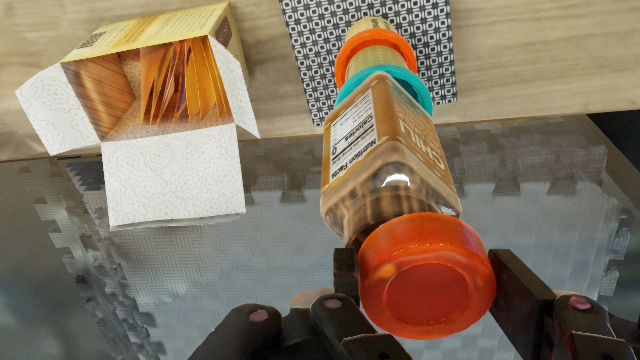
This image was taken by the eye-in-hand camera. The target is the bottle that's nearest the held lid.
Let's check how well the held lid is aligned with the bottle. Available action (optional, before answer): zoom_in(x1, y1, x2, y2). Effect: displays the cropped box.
zoom_in(280, 40, 580, 340)
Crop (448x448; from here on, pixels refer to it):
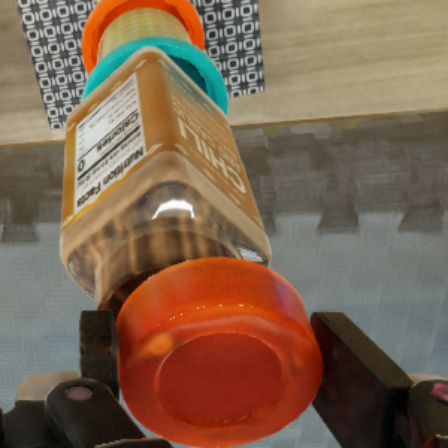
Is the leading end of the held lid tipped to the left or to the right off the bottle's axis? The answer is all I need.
Left
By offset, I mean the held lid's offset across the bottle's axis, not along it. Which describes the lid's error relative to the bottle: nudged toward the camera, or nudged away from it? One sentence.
It's nudged away from the camera.
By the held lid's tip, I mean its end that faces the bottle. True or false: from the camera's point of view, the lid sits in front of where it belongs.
False
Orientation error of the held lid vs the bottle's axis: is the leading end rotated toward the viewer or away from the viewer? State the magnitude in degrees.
2° away
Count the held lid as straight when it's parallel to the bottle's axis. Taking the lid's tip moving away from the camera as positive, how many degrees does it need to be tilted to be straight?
-2°
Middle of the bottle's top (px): [174, 323]
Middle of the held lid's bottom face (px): [209, 333]
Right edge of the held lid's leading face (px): [307, 318]
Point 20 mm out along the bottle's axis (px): [183, 389]
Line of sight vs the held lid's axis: 43°
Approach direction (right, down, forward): [0.03, -0.56, 0.82]
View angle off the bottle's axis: 44°
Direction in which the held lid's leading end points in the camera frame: [0.01, -0.54, 0.84]
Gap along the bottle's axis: 2.4 mm
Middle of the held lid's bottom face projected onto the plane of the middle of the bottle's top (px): [208, 326]
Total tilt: 2°
